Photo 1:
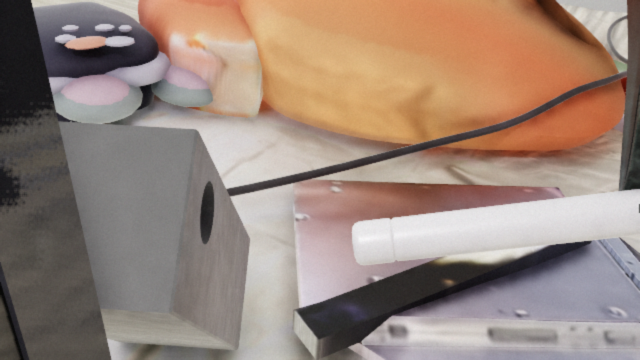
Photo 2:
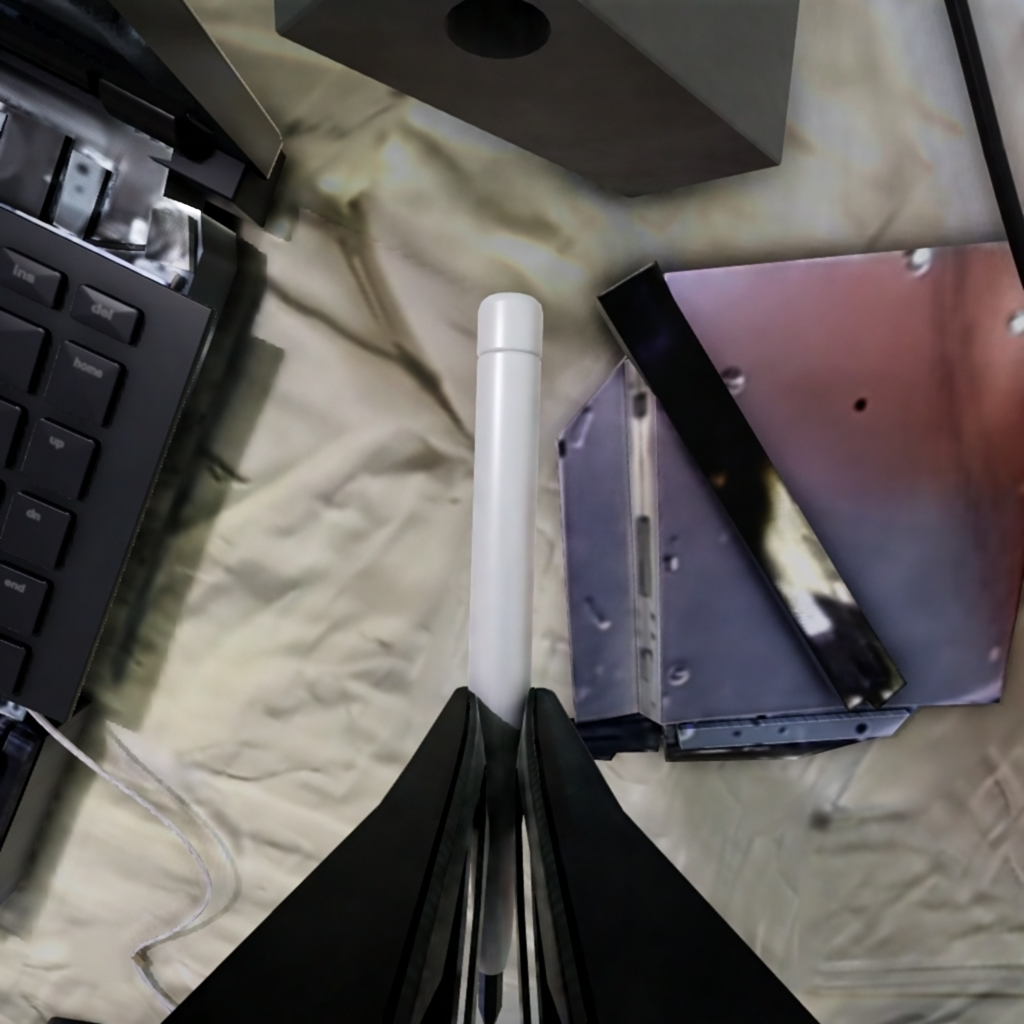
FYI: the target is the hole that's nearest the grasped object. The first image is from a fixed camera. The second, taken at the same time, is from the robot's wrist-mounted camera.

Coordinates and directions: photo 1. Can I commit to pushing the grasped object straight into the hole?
No. Swing the grasped object's back end 10 degrees toward the bottom of the picture and 7 degrees to the far side, pivoting on its leading end. Shift the grasped object 5.2 mm toward the top of the picture and 6.7 mm to the near side. Then guide it straight in.
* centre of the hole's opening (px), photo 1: [207, 212]
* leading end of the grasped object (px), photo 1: [353, 244]
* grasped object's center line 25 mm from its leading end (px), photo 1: [459, 232]
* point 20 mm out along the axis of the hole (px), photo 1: [293, 218]
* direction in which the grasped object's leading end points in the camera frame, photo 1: [-0.98, 0.12, 0.13]
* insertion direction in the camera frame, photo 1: [-1.00, -0.06, 0.03]
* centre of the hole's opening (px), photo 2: [497, 29]
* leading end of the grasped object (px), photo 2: [511, 300]
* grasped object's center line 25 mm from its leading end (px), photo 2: [506, 453]
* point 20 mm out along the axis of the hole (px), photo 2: [494, 187]
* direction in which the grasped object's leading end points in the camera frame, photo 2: [0.03, -1.00, 0.00]
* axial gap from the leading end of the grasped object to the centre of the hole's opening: 34.4 mm
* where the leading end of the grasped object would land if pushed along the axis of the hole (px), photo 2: [517, 61]
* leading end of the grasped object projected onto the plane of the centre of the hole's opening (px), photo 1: [211, 235]
